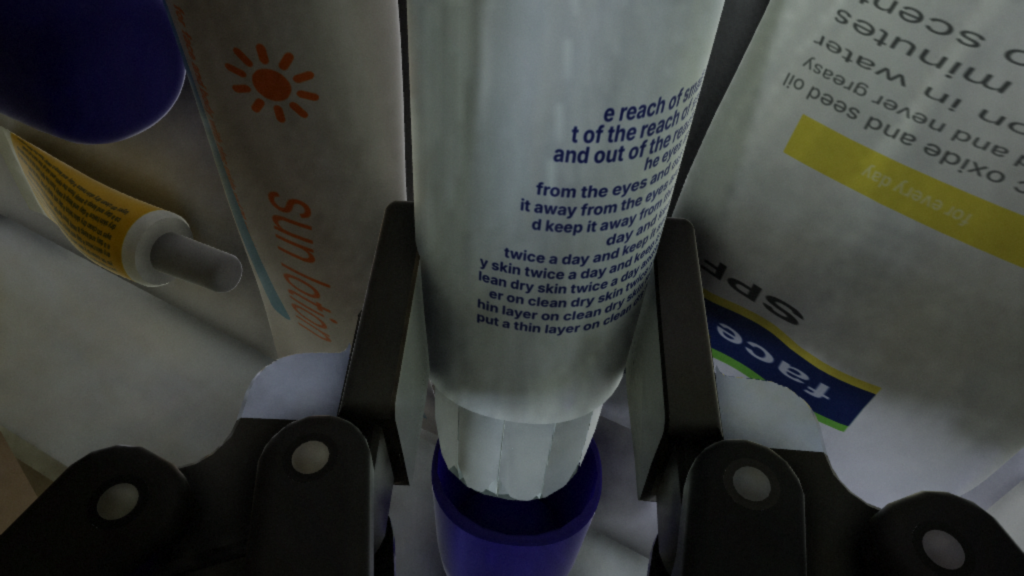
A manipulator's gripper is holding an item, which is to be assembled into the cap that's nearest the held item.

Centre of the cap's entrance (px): (517, 463)
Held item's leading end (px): (514, 430)
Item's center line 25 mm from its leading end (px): (523, 351)
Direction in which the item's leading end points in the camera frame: [-0.07, 0.71, 0.70]
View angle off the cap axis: 37°
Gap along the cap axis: 8.1 mm
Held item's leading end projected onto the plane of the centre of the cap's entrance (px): (510, 455)
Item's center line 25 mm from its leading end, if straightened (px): (526, 341)
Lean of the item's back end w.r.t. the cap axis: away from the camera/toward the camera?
Toward
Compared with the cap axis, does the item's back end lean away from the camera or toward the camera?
Toward
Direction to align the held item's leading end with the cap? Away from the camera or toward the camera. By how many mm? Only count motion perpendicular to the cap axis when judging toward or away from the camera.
Toward, 1.8 mm
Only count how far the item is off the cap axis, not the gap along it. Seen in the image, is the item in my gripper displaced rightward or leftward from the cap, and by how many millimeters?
Leftward, 1.7 mm
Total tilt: 6°
